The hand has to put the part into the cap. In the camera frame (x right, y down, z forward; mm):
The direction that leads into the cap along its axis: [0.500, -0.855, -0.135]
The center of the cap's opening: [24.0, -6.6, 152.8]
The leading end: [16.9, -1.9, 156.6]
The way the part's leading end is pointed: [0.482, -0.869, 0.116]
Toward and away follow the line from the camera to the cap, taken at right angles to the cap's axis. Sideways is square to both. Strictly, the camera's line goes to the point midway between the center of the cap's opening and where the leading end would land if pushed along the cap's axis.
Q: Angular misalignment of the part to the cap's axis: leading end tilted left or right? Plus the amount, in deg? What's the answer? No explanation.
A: left, 3 deg
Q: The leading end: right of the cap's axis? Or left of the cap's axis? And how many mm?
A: left, 4.0 mm
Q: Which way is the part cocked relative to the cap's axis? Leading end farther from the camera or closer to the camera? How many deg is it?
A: farther, 14 deg
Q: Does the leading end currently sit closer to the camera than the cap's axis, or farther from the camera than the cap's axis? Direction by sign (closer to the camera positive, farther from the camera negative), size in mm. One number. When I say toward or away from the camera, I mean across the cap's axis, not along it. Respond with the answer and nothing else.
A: -2.3
